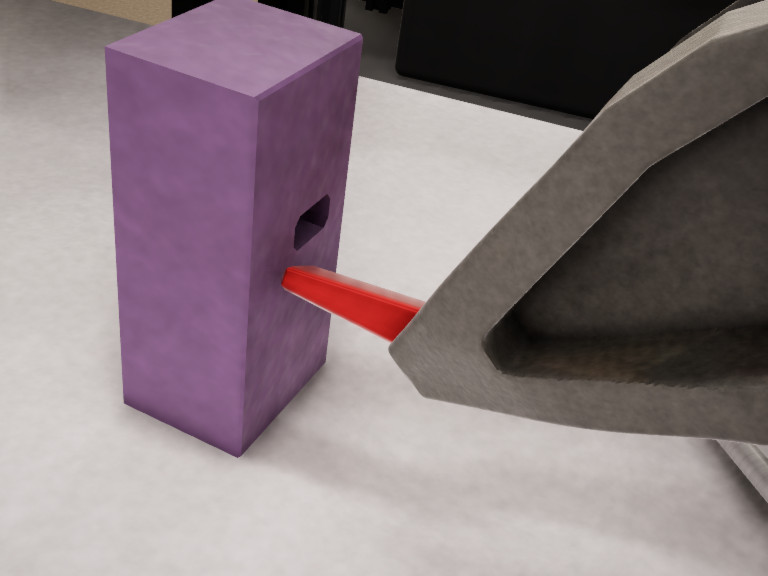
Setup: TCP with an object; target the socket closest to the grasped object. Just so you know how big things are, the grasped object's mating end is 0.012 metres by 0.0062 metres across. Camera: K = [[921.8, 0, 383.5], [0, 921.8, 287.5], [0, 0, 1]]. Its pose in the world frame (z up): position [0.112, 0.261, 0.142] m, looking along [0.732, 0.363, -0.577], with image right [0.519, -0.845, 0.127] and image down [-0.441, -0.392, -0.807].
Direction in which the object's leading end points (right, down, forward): [-0.88, -0.36, 0.30]
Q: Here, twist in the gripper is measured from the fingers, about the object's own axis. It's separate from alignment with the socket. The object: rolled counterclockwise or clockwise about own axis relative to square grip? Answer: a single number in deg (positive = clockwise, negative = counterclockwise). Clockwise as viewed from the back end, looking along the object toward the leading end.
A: 22
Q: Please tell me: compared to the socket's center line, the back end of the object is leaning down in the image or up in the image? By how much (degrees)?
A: Down, 1°
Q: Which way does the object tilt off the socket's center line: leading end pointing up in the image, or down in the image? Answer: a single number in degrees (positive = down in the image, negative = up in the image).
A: -1
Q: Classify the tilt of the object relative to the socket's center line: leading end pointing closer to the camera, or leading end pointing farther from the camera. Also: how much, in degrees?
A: Farther, 1°
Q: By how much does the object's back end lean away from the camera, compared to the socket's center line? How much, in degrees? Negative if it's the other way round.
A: -1
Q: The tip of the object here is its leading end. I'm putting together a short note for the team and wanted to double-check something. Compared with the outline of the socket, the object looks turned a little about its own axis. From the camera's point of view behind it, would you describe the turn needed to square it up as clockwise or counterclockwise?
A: Counterclockwise
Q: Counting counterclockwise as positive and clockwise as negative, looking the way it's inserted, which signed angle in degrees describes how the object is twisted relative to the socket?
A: -29°
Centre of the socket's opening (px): (312,222)
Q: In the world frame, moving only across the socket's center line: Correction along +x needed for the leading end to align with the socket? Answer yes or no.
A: Yes
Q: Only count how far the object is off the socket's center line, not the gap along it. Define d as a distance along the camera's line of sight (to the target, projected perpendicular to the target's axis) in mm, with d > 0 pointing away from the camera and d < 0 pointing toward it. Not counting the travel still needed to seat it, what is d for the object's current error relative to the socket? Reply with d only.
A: -6.7
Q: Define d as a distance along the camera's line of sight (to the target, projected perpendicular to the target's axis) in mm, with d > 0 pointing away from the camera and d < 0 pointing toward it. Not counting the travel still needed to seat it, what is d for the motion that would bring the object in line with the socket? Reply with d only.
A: 6.7
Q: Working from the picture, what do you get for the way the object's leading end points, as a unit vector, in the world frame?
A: [-0.08, 1.00, 0.00]
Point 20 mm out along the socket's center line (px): (403,256)
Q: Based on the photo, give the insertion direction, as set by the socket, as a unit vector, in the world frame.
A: [-0.09, 1.00, 0.00]
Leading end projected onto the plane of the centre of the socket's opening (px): (279,269)
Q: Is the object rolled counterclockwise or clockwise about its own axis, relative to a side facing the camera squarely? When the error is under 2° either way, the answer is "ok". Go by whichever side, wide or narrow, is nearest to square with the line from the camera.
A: Counterclockwise
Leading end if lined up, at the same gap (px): (325,227)
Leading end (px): (293,274)
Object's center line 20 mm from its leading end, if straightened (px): (387,312)
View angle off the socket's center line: 67°
